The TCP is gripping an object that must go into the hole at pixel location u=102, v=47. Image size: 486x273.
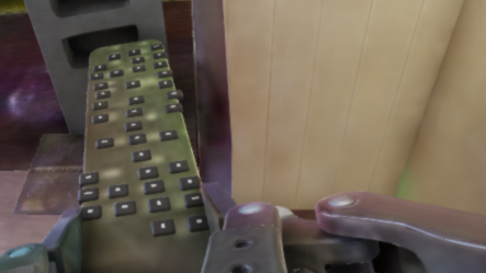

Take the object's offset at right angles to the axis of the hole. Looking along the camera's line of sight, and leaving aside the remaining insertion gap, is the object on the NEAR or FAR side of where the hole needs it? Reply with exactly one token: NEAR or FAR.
NEAR
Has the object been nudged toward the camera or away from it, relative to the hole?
Toward it
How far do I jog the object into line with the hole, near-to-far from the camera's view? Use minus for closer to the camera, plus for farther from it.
+1.2 mm
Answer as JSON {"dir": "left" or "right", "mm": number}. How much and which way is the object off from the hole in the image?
{"dir": "right", "mm": 14.4}
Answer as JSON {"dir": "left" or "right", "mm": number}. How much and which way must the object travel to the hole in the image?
{"dir": "left", "mm": 14.4}
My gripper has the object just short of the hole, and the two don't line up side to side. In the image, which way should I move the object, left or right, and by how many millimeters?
Left, 14.4 mm
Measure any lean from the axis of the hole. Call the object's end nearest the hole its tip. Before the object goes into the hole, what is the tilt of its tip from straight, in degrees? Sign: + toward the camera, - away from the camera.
-4°
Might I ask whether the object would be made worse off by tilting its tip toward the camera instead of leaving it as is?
No
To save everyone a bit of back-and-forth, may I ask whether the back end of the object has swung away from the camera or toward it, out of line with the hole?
Toward
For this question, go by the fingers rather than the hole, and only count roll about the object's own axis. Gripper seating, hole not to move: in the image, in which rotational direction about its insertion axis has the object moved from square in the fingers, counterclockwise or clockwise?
Clockwise
